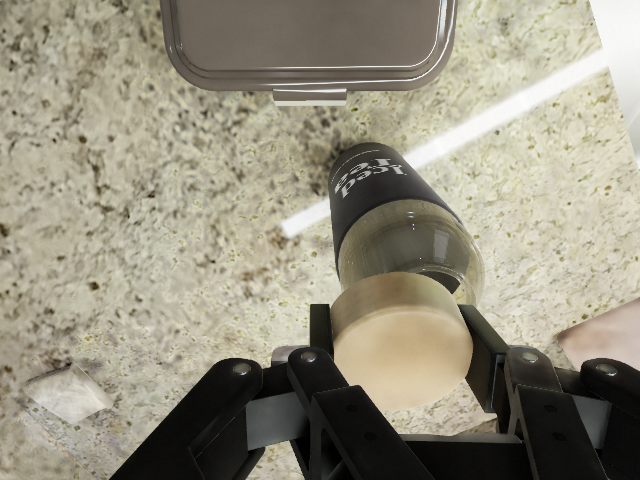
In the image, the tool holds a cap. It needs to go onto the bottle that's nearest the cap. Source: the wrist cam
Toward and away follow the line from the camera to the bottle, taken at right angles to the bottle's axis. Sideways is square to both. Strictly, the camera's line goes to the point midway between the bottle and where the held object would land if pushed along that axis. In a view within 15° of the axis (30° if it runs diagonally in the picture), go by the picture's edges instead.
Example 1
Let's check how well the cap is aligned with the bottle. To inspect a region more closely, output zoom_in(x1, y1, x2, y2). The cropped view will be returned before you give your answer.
zoom_in(220, 180, 520, 480)
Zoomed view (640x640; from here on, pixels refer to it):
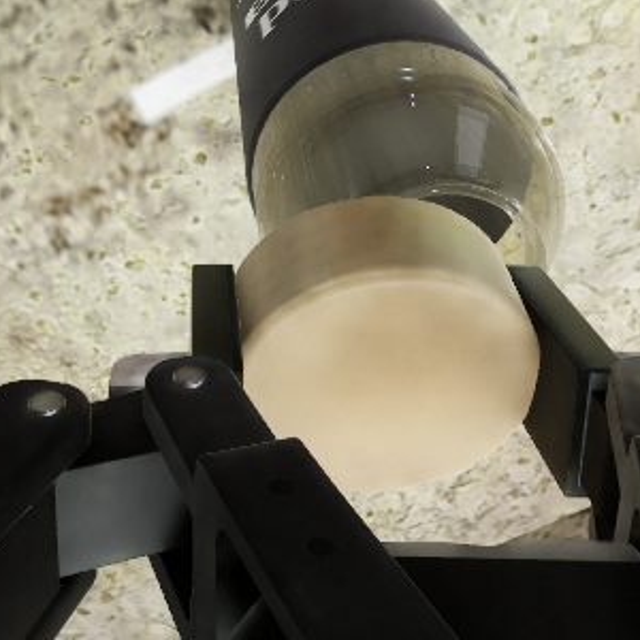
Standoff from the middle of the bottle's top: 12.4 mm
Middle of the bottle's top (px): (439, 281)
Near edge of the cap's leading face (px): (321, 198)
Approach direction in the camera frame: [-0.01, -0.37, 0.93]
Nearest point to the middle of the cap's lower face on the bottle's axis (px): (455, 317)
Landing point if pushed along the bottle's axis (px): (354, 269)
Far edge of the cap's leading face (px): (403, 396)
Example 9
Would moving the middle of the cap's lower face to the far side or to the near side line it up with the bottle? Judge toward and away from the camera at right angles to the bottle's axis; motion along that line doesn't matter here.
Far side
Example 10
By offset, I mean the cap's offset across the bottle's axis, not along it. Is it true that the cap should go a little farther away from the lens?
Yes
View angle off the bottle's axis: 34°
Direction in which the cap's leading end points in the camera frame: [-0.02, -0.52, 0.86]
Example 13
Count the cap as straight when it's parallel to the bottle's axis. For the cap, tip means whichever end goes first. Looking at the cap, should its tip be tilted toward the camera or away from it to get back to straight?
away
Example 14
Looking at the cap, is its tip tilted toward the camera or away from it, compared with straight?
toward
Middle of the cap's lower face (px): (365, 304)
